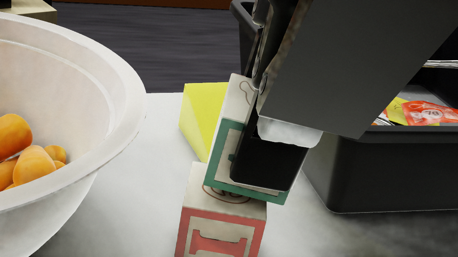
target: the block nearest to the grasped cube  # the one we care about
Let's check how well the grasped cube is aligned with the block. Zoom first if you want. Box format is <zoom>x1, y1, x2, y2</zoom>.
<zoom>110, 37, 330, 257</zoom>
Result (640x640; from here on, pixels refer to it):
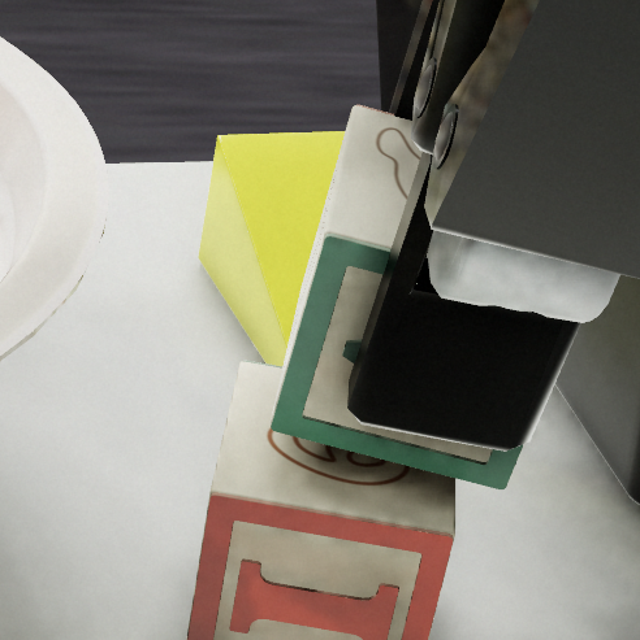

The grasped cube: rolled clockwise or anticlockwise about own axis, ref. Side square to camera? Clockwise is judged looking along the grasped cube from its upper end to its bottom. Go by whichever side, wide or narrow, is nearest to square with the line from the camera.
anticlockwise

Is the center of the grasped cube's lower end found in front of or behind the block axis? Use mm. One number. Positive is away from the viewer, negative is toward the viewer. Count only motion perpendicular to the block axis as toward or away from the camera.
6.3

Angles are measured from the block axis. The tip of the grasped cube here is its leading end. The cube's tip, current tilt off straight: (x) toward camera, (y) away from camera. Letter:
y

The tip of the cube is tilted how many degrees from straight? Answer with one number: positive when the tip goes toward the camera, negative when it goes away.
-5.8°

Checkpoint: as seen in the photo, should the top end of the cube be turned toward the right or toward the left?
left

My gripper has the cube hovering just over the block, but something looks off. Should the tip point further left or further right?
Further right.

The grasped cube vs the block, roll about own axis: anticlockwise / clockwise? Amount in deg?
1.3° clockwise

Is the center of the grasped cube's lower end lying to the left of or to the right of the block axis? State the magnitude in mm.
5.4 mm right

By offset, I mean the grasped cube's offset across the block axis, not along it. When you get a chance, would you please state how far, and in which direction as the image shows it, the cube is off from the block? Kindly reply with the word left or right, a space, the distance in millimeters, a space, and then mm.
right 5.4 mm
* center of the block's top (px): [341, 441]
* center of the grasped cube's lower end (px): [397, 383]
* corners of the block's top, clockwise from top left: [239, 356], [458, 396], [457, 537], [207, 493]
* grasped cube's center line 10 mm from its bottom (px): [418, 323]
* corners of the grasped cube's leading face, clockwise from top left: [301, 286], [511, 342], [505, 492], [267, 431]
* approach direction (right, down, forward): [-0.17, 0.86, 0.48]
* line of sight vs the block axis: 55.4°
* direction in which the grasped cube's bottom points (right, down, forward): [-0.24, 0.79, 0.56]
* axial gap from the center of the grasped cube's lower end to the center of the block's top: 6.1 mm
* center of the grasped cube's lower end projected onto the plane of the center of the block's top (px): [388, 423]
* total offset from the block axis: 8.3 mm
